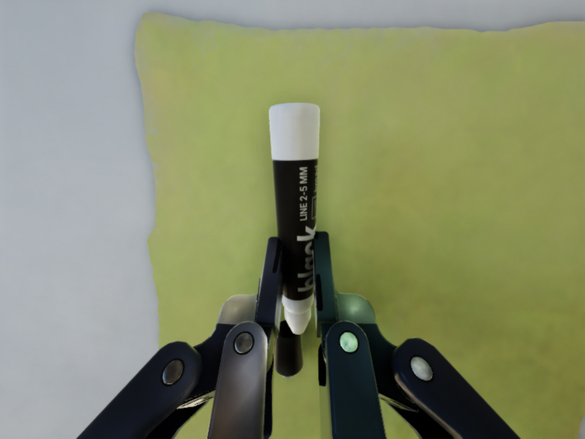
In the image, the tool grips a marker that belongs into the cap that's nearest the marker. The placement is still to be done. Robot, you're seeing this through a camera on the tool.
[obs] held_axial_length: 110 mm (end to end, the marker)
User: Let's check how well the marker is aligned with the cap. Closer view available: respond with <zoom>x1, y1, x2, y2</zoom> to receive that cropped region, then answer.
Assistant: <zoom>220, 210, 380, 370</zoom>
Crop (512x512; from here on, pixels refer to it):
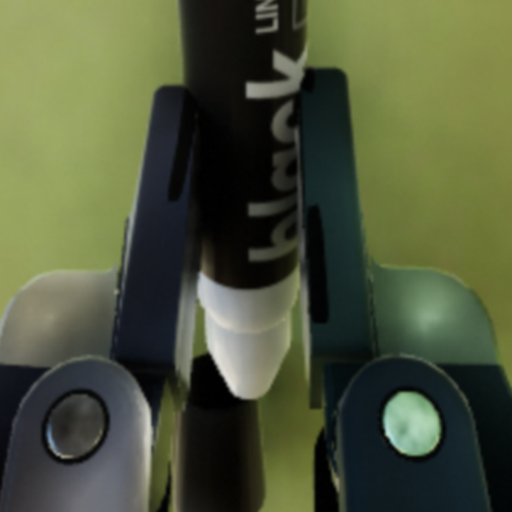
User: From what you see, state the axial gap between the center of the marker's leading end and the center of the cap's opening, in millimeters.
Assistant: 5.1 mm
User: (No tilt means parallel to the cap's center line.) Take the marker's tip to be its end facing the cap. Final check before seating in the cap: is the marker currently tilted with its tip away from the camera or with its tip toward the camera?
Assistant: It is tilted with its tip 11° away from the camera.
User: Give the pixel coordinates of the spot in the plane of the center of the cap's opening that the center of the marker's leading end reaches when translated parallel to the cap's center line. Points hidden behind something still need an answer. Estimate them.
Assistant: [249, 404]
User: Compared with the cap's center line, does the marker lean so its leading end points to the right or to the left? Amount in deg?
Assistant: Right, 1°
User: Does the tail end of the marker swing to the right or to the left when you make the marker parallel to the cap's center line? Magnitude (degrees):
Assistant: Right, 1°
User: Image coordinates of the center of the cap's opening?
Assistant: [216, 380]
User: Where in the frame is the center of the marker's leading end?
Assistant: [249, 378]
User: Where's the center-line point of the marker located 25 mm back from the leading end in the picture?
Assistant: [247, 266]
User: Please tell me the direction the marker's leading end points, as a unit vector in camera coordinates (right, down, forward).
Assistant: [0.02, 0.93, 0.36]
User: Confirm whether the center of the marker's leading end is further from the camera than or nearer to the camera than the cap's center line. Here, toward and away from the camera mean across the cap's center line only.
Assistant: Nearer
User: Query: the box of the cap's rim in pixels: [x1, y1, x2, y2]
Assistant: [177, 353, 254, 411]
